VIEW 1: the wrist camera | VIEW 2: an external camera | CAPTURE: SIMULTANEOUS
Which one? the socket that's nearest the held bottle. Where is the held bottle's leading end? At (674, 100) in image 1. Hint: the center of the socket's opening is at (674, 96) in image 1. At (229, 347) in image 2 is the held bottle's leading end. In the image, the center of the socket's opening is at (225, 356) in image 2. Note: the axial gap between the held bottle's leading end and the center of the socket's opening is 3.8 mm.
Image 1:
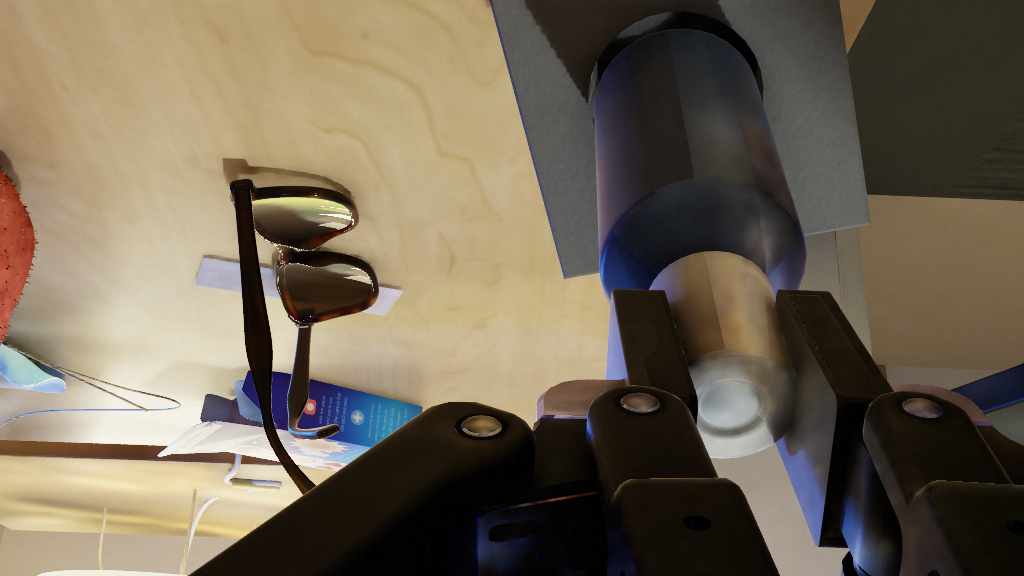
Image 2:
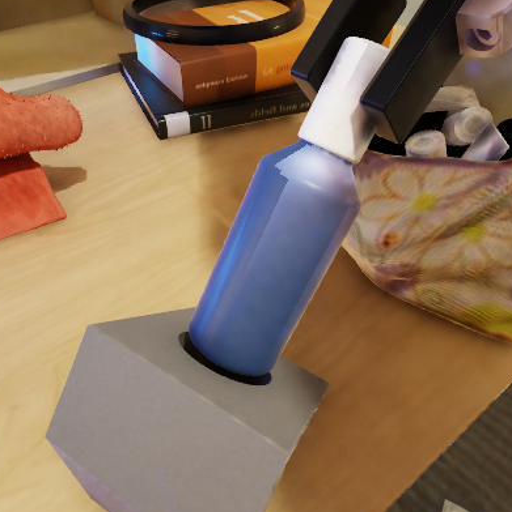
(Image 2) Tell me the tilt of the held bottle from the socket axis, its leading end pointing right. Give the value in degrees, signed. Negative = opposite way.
-2
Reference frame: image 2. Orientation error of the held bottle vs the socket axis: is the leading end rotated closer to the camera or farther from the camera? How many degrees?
Farther, 10°
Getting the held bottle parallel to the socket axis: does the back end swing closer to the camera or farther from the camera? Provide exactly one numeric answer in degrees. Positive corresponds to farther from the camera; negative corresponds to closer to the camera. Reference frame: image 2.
10
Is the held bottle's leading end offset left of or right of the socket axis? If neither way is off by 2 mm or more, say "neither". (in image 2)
neither
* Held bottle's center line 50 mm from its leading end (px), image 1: (698, 214)
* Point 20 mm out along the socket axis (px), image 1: (673, 123)
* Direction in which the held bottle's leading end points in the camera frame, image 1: [0.03, -0.56, 0.83]
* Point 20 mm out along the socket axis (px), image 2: (247, 310)
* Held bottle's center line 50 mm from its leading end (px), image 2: (290, 230)
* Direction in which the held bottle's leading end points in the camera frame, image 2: [-0.39, 0.83, 0.40]
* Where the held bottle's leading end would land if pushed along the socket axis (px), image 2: (225, 356)
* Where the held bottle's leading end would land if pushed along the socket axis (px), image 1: (674, 95)
